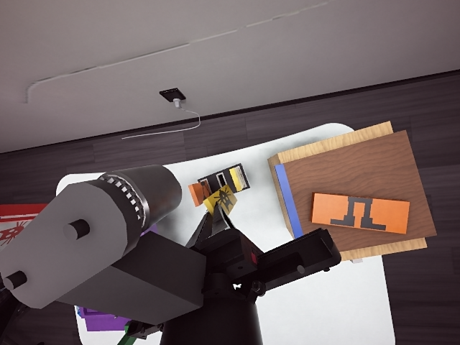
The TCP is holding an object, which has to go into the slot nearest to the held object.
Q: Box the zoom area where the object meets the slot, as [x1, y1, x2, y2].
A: [160, 150, 260, 250]
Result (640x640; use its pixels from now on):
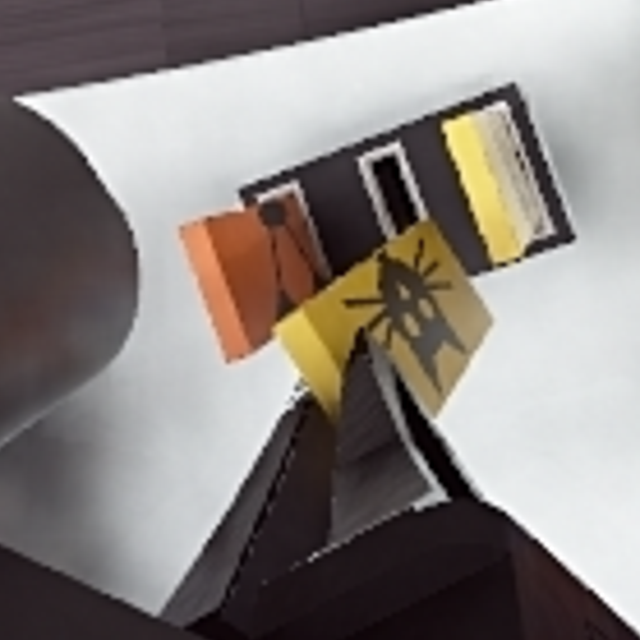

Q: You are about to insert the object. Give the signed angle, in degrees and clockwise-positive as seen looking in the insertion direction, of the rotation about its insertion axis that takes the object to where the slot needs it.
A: +11.2°

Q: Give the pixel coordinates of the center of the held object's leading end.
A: (452, 274)

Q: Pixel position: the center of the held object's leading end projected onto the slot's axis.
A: (386, 222)

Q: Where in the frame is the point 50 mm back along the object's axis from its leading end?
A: (401, 329)

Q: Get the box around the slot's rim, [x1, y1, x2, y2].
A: [363, 149, 440, 279]

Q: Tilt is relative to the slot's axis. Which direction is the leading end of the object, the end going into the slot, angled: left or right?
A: right

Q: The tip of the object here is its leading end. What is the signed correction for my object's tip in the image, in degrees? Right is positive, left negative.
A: -4.8°

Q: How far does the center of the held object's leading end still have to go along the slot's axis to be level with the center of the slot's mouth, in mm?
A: Unclear when looking along the axis: about 6 to 35 mm. A look from the side would settle it.

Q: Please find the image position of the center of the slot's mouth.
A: (401, 214)

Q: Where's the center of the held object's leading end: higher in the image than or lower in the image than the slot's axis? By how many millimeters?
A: Lower, 14.0 mm

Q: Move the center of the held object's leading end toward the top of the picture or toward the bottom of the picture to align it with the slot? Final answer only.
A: Up

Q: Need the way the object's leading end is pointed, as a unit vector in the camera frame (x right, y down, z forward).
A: [0.23, -0.10, 0.97]

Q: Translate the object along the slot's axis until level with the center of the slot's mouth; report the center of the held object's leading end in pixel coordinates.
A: (462, 262)

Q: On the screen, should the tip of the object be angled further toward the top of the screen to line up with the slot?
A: No

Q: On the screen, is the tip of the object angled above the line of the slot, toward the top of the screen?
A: Yes

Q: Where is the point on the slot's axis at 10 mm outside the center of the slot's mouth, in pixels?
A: (395, 217)

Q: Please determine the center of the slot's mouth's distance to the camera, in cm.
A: 27.7 cm

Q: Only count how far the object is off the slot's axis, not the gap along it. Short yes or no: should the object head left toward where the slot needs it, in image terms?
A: Yes

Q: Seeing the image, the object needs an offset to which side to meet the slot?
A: The left
